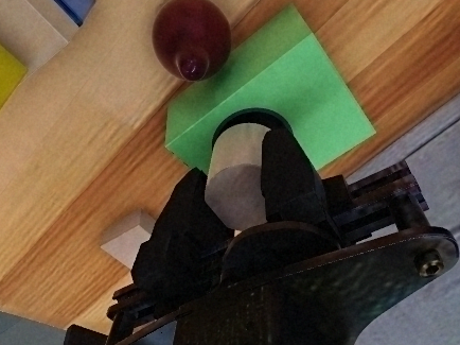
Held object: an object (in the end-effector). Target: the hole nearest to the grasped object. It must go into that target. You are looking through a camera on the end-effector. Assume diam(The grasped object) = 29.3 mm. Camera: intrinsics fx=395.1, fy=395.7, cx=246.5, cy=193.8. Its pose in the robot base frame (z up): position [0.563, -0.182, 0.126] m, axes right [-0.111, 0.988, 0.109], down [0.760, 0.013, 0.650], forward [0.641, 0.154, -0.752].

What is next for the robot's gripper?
Tilt the object's rear end 7° right and 6° farther from the camera, pivoting on its leading end. Shift the object 2.4 mm right. Then push it straight in.
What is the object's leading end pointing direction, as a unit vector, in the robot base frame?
[0.06, 0.15, -0.99]
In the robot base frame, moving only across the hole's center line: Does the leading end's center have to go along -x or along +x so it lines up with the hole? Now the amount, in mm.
0.2 mm -x
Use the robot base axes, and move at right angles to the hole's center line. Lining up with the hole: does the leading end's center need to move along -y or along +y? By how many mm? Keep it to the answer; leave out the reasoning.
2.5 mm +y
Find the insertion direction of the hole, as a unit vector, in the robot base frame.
[0.00, 0.00, -1.00]
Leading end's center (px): [249, 155]
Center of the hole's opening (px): [253, 144]
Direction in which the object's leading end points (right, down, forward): [0.03, -0.59, 0.80]
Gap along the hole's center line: 7.5 mm
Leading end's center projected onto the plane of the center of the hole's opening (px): [247, 145]
